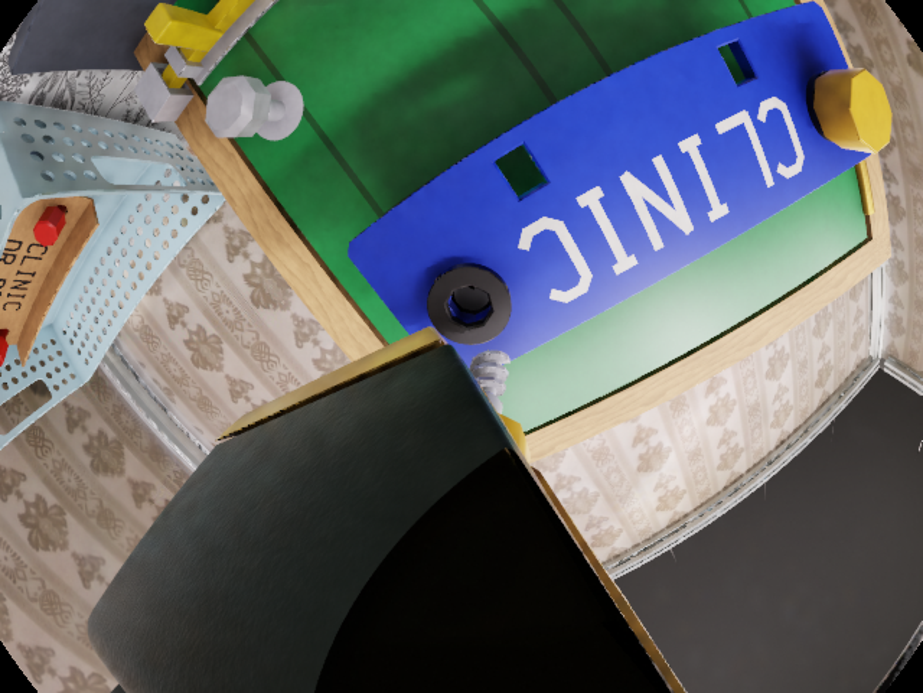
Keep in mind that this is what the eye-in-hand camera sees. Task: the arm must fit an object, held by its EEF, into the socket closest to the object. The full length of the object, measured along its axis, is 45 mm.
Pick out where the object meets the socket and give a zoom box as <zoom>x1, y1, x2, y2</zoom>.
<zoom>400, 240, 580, 420</zoom>
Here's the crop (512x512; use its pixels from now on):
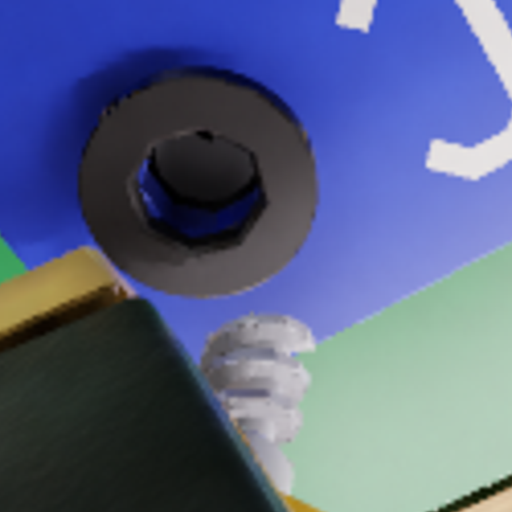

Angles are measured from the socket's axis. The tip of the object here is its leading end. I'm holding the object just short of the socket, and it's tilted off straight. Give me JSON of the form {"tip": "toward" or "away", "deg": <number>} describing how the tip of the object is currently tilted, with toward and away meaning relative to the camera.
{"tip": "toward", "deg": 10}

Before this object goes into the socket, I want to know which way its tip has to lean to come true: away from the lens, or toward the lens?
Away from the lens

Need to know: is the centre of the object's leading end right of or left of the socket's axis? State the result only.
Right

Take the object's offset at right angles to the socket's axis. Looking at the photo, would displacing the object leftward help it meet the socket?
Yes

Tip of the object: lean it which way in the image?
Left

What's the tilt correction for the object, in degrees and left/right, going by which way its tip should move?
6° left

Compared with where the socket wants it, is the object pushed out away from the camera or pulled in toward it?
Pushed out

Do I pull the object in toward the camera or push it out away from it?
Pull it in toward the camera, 10 mm.

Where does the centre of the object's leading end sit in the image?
(262, 336)

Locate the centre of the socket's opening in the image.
(196, 193)

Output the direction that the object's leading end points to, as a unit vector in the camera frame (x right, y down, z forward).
[0.21, -0.61, 0.77]

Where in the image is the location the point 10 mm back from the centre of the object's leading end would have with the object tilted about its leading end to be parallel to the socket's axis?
(259, 394)

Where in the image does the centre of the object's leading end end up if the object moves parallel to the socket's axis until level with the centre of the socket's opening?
(263, 288)

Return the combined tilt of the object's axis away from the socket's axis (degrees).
12°
